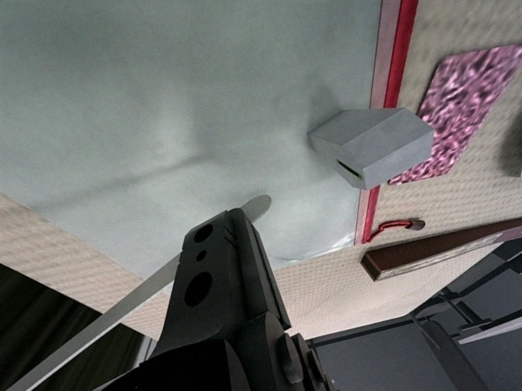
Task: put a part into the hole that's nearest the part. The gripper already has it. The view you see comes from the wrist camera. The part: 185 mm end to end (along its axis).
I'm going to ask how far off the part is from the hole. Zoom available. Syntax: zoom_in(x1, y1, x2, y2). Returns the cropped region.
zoom_in(240, 60, 410, 230)
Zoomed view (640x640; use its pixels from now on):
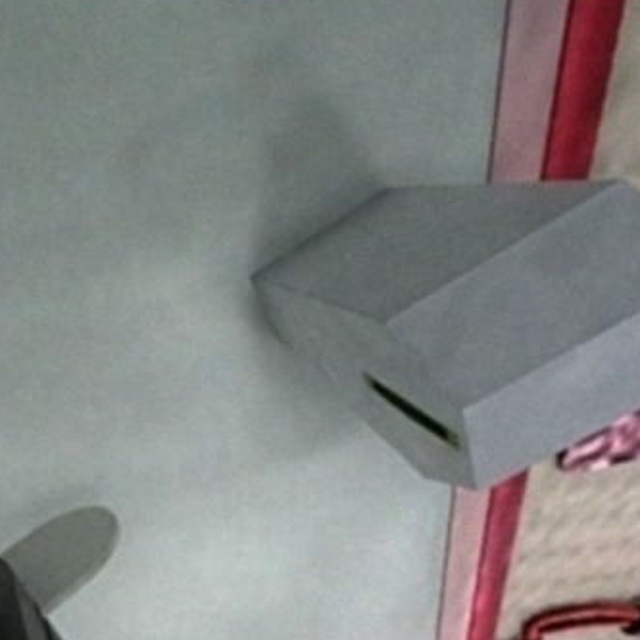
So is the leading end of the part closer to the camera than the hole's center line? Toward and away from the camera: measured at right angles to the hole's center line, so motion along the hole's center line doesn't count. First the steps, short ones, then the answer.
Leading end at [113, 514], hole at [406, 408]
Gap along the axis ≈ 35.1 mm
Pushed straight in, it lands at [391, 351]
Its miss has a component of 18.2 px closer to the camera
Scale that way ≈ 3.51 px/mm
Offset = 18.2 / 3.51 = 5.2 mm
Final answer: Yes
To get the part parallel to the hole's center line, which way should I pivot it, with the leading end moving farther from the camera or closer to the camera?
Closer
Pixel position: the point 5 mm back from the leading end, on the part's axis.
[80, 540]
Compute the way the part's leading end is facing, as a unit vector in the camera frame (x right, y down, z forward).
[0.79, -0.59, 0.17]
